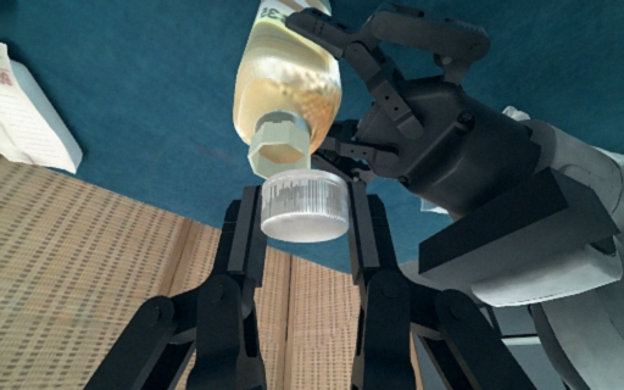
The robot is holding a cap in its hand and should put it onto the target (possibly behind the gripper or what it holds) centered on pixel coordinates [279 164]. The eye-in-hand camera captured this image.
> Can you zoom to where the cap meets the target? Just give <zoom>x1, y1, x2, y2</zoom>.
<zoom>220, 90, 410, 280</zoom>
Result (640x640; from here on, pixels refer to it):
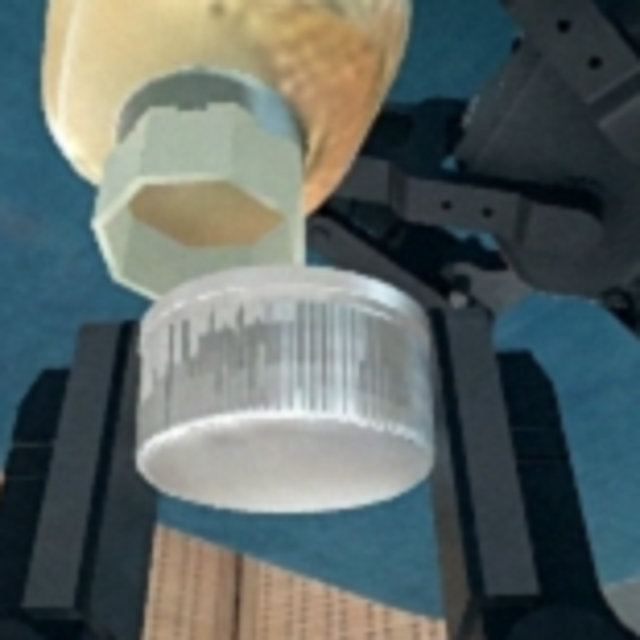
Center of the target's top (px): (200, 250)
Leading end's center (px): (286, 341)
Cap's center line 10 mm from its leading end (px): (286, 412)
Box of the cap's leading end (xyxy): [141, 263, 431, 398]
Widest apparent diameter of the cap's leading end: 290 px
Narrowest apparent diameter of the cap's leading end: 135 px
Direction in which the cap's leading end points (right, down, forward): [-0.01, -0.89, 0.45]
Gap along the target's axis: 19.0 mm
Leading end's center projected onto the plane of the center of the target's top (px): (288, 233)
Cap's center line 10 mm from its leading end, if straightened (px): (284, 407)
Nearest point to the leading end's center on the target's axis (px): (188, 356)
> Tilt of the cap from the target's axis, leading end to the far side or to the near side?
Near side
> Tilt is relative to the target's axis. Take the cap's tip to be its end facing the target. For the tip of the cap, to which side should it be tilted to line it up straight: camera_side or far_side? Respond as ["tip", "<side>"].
["tip", "far_side"]
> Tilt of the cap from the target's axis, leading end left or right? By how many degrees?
2° left
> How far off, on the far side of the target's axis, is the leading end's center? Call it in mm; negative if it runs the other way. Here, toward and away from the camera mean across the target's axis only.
-4.9
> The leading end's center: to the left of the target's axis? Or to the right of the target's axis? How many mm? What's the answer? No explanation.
12.4 mm right
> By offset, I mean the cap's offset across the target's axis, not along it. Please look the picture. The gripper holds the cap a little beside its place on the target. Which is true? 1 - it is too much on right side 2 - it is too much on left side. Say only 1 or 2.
1
